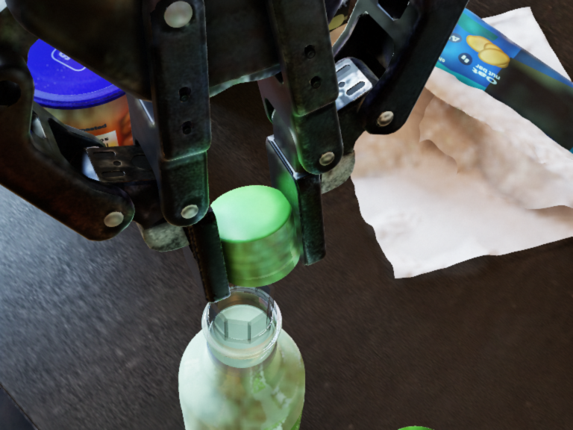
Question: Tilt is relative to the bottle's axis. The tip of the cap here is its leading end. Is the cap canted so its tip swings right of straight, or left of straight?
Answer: Right
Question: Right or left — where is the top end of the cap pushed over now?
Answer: It is pushed over to the left.
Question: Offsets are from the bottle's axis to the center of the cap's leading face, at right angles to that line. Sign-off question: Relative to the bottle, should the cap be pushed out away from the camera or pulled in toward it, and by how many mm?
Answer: In toward the camera, 7.9 mm
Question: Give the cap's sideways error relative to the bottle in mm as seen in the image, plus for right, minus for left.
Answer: +4.7 mm
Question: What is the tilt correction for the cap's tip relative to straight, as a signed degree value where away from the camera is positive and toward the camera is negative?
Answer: +18°
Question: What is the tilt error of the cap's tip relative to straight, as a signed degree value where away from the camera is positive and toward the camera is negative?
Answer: -18°
